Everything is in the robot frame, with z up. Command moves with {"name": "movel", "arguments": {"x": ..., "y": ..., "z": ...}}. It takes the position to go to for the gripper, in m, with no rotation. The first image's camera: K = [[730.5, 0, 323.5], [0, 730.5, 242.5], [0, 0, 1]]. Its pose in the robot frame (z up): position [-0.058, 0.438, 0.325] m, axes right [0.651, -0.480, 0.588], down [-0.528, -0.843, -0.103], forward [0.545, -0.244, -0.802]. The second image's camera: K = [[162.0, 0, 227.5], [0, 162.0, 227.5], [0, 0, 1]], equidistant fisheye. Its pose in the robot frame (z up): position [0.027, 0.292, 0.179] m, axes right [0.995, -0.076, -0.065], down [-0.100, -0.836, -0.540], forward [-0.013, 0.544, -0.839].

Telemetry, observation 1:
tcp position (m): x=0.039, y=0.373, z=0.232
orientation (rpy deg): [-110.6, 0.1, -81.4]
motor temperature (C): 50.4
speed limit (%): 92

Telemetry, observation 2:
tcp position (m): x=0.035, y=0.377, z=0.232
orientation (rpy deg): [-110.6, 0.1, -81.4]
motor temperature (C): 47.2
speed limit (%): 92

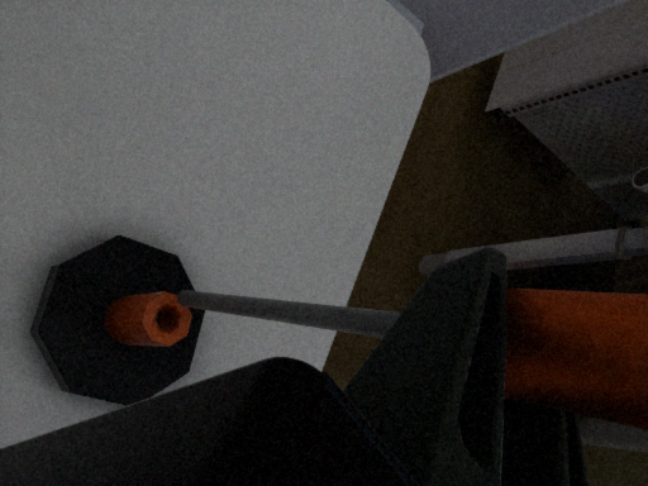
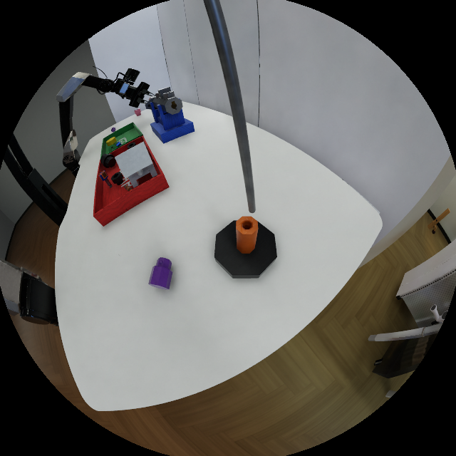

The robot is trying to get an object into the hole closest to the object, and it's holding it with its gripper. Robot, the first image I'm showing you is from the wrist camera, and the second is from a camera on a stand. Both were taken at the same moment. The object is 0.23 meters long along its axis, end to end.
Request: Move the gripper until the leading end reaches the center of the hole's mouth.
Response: {"name": "movel", "arguments": {"x": 0.030, "y": 0.371, "z": 0.220}}

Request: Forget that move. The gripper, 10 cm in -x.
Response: {"name": "movel", "arguments": {"x": -0.065, "y": 0.377, "z": 0.232}}

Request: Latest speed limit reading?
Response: 92%

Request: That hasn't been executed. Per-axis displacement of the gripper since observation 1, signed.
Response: x=-0.004, y=0.004, z=0.000
